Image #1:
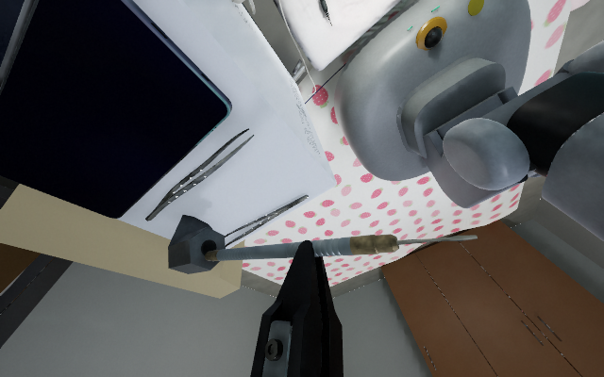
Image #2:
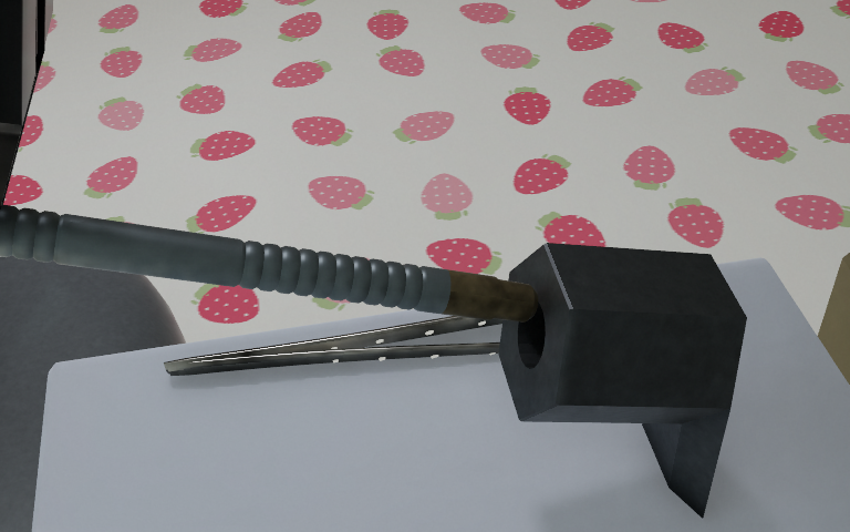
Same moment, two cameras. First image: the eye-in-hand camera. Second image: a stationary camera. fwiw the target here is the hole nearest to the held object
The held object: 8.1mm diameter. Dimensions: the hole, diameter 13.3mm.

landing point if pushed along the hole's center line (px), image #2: (539, 304)
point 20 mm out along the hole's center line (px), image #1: (223, 244)
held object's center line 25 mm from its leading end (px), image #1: (227, 254)

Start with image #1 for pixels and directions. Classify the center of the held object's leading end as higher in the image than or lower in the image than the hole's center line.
lower
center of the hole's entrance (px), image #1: (209, 248)
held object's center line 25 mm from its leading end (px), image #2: (406, 286)
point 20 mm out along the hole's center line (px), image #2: (430, 329)
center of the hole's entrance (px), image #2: (531, 333)

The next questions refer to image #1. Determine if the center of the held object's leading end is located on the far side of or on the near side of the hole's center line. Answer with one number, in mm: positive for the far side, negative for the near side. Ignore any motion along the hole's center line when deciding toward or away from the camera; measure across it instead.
-2
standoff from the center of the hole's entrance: 1 mm

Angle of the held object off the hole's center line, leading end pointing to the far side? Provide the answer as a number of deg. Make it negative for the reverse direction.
1
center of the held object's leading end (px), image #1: (208, 256)
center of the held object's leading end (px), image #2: (532, 303)
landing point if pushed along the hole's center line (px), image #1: (207, 256)

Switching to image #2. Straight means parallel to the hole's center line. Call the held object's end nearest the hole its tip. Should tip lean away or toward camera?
toward
